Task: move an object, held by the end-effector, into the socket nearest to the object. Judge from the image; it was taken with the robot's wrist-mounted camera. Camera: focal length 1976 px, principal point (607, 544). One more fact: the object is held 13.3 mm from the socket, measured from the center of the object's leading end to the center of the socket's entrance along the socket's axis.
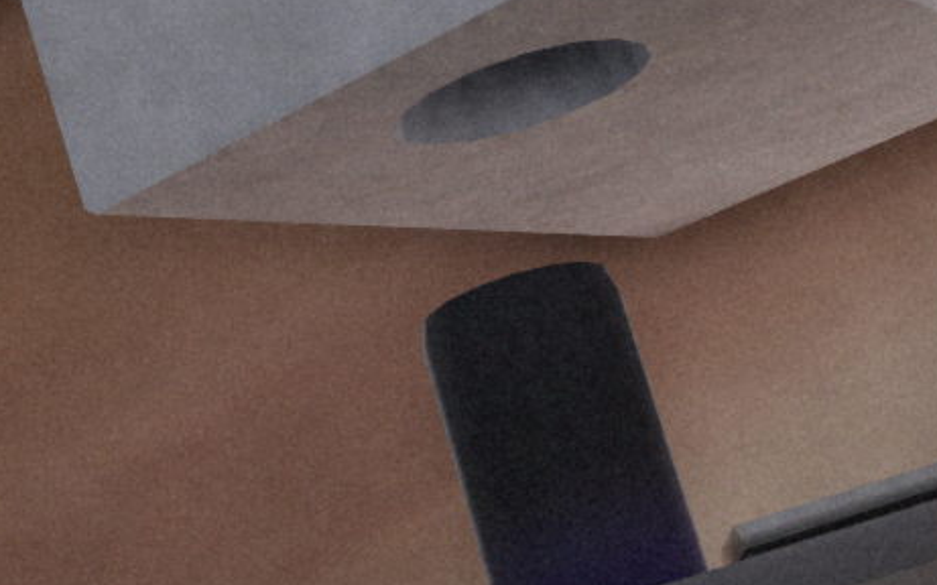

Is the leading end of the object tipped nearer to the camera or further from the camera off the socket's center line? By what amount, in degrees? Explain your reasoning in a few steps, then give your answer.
Leading end at (515, 300)
10 mm back along its center line: (559, 439)
If it were straight, that would be at (559, 441)
The difference has a component of 1.2 px nearer to the camera
At about 1.48 px/mm, that's 1.2 / 1.48 = 0.8 mm
Its back end leans asin(0.8 / 10) = 5° that way, so its leading end points further from the camera
Final answer: further, 5 degrees
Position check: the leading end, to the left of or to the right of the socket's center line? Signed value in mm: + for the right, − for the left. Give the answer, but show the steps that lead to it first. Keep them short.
Leading end at (515, 300), socket at (523, 94)
Gap along the axis ≈ 13.3 mm
Pushed straight in, it lands at (457, 114)
Its miss has a component of 69.0 px to the left
Scale that way ≈ 14.72 px/mm
Offset = 69.0 / 14.72 = 4.7 mm
Final answer: -4.7
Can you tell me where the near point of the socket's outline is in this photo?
(514, 56)
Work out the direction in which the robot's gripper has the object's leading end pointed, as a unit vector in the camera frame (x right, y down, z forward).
[-0.30, -0.95, 0.12]
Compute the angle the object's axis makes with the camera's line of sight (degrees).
75 degrees
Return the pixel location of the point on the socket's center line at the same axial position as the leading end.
(581, 280)
